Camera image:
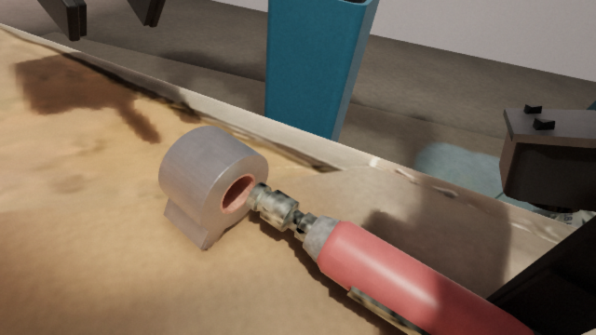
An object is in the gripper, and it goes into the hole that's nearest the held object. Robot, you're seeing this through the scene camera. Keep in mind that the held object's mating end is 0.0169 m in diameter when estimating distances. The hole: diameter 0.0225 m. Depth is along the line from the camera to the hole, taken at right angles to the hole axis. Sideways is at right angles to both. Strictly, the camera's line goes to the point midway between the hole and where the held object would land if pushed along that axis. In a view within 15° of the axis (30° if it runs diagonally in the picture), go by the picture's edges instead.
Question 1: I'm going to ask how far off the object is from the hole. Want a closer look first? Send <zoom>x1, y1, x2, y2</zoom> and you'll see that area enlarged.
<zoom>150, 60, 350, 260</zoom>
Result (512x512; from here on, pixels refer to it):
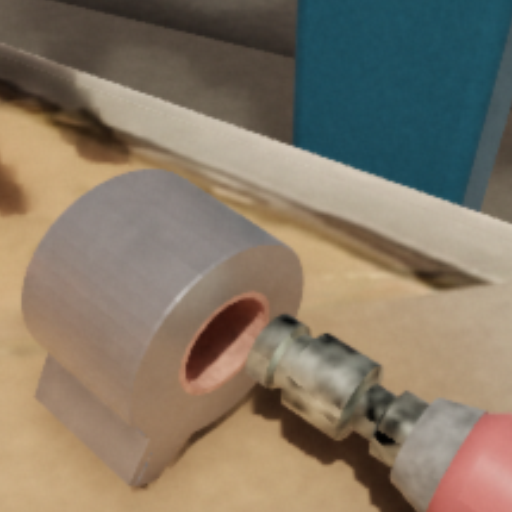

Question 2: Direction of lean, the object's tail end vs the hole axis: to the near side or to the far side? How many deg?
2 deg to the far side

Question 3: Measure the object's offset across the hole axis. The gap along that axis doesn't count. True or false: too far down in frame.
False

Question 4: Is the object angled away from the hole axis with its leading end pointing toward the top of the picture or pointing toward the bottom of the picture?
Down
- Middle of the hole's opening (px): [227, 343]
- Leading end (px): [266, 342]
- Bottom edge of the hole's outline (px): [193, 387]
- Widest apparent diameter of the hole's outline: 109 px
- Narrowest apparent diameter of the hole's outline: 51 px
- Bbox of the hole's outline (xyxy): [185, 298, 264, 389]
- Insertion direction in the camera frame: [-0.79, -0.50, 0.36]
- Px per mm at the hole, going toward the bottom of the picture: 4.8
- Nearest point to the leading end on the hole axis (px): [251, 362]
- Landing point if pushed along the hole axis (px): [241, 324]
